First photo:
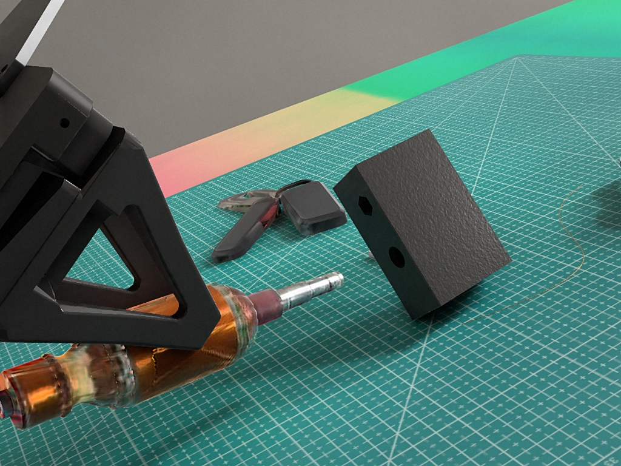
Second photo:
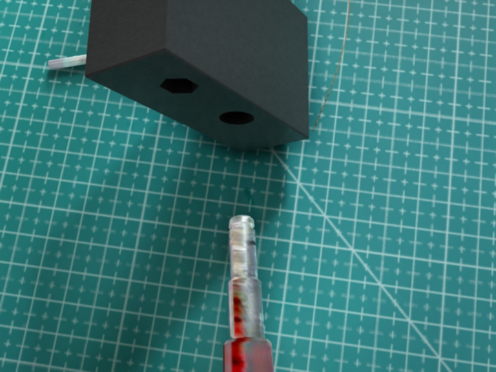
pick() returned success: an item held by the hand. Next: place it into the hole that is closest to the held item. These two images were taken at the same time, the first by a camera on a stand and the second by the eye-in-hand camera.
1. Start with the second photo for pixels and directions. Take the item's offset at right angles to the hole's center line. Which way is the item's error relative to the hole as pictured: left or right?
Right
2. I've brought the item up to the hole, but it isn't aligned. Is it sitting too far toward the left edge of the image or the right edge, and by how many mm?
The right edge, 1.8 mm
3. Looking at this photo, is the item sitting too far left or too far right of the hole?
It's sitting too far right.
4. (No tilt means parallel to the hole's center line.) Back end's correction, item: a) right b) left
b
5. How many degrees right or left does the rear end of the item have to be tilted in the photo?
3.4° left.
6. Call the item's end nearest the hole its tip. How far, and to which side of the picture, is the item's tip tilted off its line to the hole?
3.4° to the left
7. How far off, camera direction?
5.9 mm too close to the camera.
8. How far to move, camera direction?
5.9 mm away from the camera.
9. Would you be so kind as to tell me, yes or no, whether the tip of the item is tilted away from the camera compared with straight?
Yes
